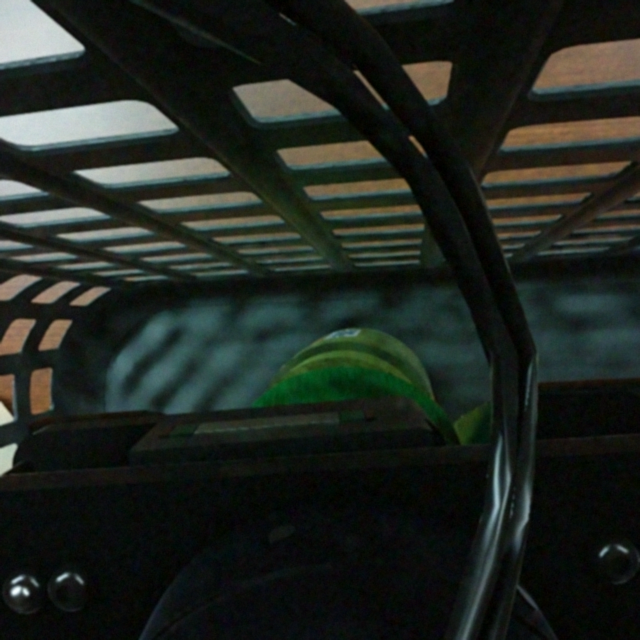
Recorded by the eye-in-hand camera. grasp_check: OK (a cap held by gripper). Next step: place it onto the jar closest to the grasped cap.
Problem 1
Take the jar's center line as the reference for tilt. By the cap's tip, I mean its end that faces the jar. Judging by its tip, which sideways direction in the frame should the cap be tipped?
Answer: Right
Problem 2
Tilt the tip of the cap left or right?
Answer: Right
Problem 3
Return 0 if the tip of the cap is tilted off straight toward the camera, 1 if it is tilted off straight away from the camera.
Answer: 0
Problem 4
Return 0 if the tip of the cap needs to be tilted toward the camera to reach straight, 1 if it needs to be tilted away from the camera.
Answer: 1
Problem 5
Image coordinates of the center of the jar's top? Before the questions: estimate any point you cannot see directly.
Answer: (339, 447)
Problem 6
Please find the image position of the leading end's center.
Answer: (344, 473)
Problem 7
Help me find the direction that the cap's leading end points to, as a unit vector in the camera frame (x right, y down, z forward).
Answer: [0.02, -0.35, 0.94]
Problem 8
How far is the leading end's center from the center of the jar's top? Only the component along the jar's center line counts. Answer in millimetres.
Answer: 23.5 mm
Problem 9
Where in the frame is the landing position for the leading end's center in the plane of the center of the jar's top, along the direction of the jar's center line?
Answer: (351, 448)
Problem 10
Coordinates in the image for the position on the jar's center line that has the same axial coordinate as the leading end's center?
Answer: (330, 472)
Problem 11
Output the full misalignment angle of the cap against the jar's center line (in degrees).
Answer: 18°
